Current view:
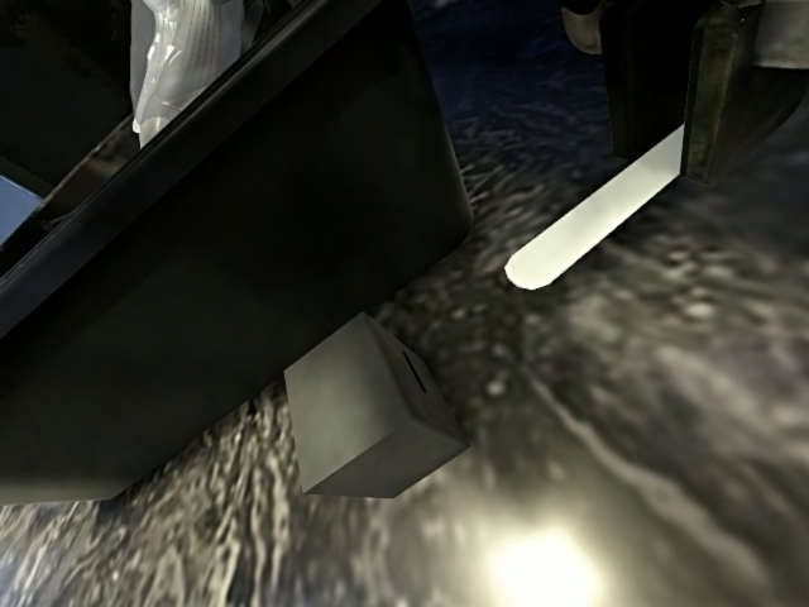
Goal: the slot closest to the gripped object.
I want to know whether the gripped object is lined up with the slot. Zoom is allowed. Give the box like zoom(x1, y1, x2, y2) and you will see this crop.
zoom(320, 80, 720, 480)
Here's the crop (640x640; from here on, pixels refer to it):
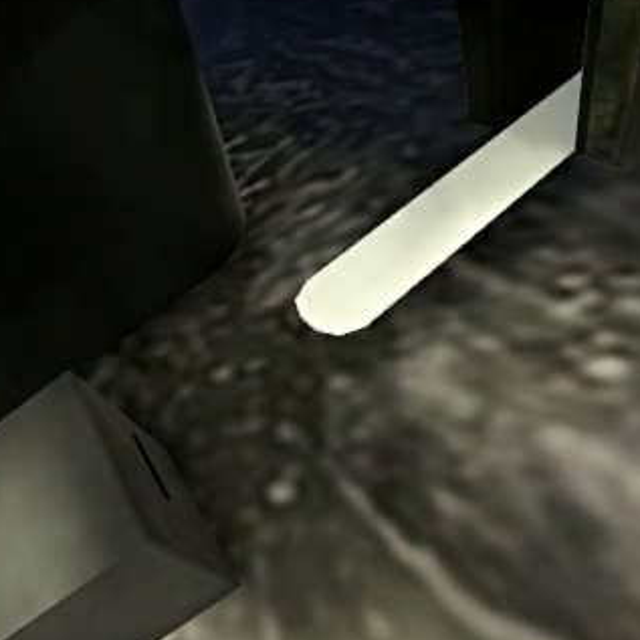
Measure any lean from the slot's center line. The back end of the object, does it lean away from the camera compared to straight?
Yes
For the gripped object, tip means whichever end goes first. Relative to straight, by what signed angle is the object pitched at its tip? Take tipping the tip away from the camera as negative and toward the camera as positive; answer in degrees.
+4°
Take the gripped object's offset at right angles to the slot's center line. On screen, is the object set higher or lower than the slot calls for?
higher
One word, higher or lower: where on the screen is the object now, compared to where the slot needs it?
higher
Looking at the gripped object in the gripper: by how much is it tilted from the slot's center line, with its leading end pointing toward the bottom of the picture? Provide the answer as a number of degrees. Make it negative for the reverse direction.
4
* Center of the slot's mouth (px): x=149, y=464
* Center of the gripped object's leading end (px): x=309, y=324
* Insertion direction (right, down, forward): [-0.79, 0.60, 0.11]
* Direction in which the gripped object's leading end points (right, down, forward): [-0.76, 0.65, 0.03]
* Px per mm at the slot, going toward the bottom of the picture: 6.4
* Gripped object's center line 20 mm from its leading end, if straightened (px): x=421, y=243
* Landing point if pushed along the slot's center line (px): x=138, y=448
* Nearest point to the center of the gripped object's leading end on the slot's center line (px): x=322, y=340
